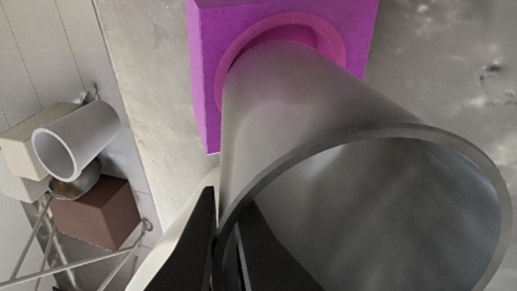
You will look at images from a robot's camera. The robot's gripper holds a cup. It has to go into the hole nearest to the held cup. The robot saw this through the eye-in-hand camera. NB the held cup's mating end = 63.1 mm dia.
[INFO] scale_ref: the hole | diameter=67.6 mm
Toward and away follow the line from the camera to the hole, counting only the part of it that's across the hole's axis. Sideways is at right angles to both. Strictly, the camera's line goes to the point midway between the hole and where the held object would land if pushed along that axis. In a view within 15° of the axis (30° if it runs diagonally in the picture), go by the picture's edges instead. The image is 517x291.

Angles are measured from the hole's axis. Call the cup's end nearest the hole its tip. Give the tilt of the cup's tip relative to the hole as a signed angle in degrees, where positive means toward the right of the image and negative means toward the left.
+4°
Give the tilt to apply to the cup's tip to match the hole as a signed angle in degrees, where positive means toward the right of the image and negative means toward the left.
-4°
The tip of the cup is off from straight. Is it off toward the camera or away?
away
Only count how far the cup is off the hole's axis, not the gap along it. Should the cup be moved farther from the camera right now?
Yes
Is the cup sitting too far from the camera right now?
No
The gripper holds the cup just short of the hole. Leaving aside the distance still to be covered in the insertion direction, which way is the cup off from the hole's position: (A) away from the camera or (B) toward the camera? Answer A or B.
B
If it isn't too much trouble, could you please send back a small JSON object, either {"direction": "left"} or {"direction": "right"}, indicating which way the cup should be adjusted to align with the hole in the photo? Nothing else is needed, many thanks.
{"direction": "right"}
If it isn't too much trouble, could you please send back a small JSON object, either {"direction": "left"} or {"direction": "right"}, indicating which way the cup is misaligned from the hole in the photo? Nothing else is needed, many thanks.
{"direction": "left"}
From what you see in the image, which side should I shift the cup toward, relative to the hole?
The right
